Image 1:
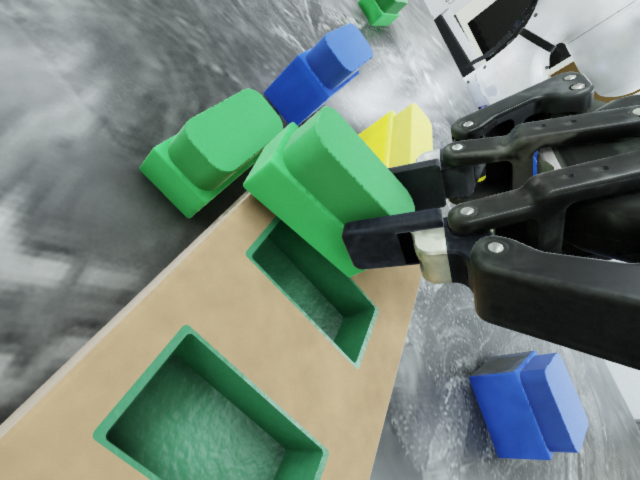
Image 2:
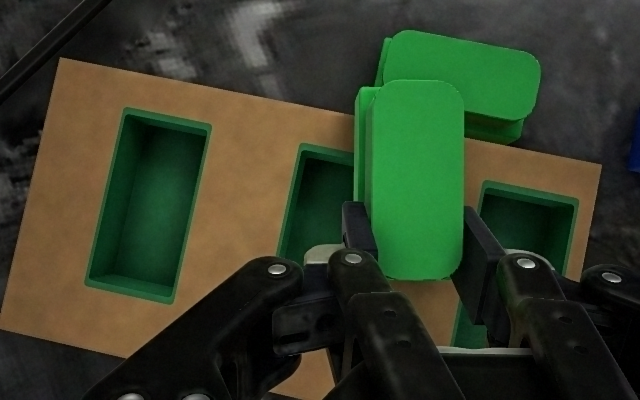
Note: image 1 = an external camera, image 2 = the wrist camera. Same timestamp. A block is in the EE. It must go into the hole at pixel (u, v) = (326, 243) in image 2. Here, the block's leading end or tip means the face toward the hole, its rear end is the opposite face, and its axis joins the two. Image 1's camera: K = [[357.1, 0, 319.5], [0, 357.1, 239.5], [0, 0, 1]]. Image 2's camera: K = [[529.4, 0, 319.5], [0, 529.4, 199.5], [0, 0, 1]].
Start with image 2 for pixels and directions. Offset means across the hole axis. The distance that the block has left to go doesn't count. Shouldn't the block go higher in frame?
No
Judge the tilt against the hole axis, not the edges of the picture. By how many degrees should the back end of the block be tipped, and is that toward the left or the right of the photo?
4.4°, toward the left.
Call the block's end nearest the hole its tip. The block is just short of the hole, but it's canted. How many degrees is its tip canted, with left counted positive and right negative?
+4.4°
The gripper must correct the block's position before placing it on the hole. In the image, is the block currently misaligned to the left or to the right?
To the right
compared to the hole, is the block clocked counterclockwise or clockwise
counterclockwise
